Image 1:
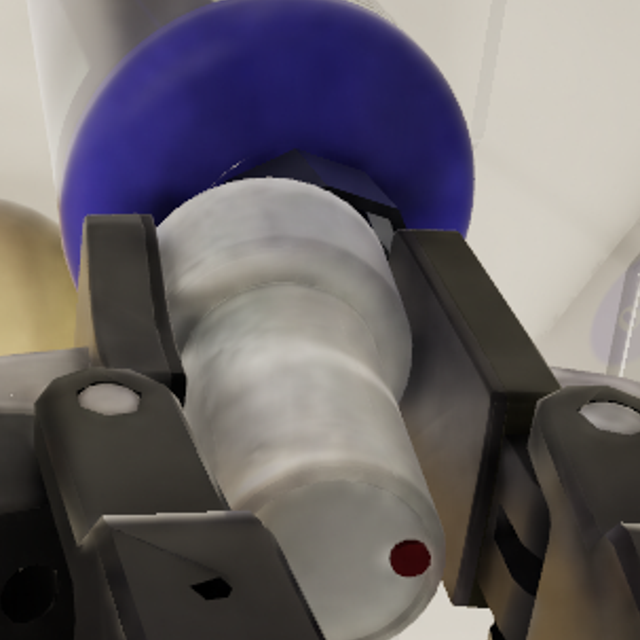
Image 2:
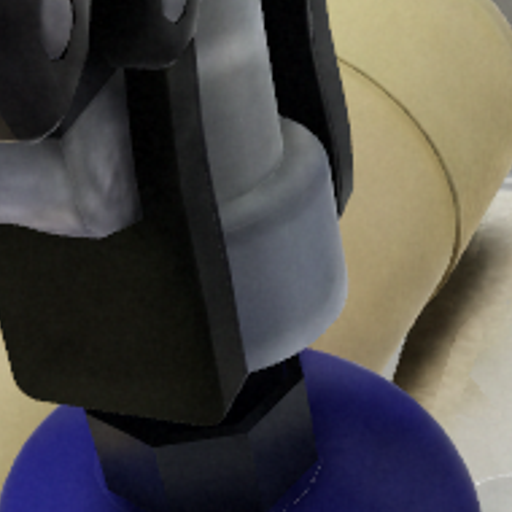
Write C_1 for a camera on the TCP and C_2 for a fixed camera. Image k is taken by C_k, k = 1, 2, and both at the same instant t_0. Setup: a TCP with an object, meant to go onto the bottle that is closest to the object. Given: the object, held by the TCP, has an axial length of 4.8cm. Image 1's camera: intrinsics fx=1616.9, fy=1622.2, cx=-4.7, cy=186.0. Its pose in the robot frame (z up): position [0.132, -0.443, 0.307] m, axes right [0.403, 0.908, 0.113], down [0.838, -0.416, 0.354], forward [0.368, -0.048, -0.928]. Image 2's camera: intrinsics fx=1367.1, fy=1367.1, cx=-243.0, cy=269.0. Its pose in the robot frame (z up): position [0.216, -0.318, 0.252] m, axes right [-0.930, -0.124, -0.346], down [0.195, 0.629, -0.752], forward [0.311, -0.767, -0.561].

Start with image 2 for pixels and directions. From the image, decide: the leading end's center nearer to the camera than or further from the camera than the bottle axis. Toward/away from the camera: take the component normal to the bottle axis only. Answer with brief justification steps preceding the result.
Image 2: leading end at (204, 299), bottle at (186, 365)
Image 1: leading end at (258, 297), bottle at (322, 284)
Let g be the gap along the axis, d the offset away from image 2's camera, and s the offset to the right in image 2
s ≈ 3.2 mm
In image 2 it looks 6.3 mm out along the axis: 0.73 g + 0.69 d - 0.01 s = 6.3
In image 1 it looks -6.3 mm across the axis (right is positive): -0.98 d + 0.19 s = -6.3
Solving: g = 2.0 mm, d = 7.0 mm
=> further

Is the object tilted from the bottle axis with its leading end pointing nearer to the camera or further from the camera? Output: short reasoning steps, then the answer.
If it were straight, the object would be seen about 49° from end-on
It's seen about 55° from end-on
Its back end leans 55 - 49 = 6° further from the camera, so its leading end points nearer to the camera
=> nearer
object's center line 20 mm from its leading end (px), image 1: (290, 391)
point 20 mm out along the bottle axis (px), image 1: (384, 368)
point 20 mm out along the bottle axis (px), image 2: (150, 212)
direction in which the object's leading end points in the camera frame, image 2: [0.32, 0.82, 0.48]
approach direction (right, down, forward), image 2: [0.35, 0.75, 0.56]
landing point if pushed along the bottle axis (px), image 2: (207, 314)
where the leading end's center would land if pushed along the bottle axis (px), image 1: (253, 289)

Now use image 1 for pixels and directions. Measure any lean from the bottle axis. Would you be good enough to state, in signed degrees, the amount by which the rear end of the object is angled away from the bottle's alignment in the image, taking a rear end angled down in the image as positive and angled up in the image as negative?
+2°
